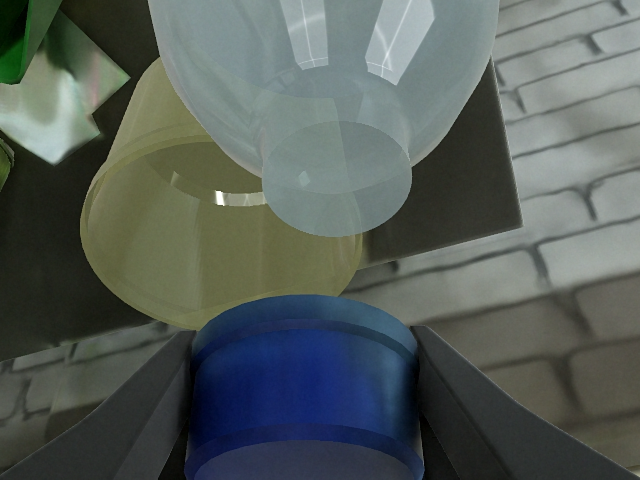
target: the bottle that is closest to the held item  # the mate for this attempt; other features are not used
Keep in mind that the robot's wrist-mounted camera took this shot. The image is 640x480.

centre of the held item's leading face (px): [305, 359]
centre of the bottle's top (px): [337, 183]
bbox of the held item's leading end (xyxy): [192, 294, 417, 410]
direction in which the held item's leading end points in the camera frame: [-0.01, -0.77, 0.64]
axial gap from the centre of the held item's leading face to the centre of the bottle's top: 28 mm
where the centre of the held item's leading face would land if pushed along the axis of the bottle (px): [303, 235]
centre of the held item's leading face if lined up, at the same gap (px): [345, 308]
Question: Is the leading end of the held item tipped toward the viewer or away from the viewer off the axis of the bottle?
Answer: toward
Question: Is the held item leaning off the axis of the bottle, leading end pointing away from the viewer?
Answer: no
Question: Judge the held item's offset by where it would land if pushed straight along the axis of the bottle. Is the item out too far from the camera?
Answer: Yes
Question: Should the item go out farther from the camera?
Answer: No
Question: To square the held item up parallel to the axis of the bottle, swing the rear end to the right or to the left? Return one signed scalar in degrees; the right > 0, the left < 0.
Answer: 1
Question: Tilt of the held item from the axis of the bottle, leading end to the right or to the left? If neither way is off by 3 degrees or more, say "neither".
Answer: neither
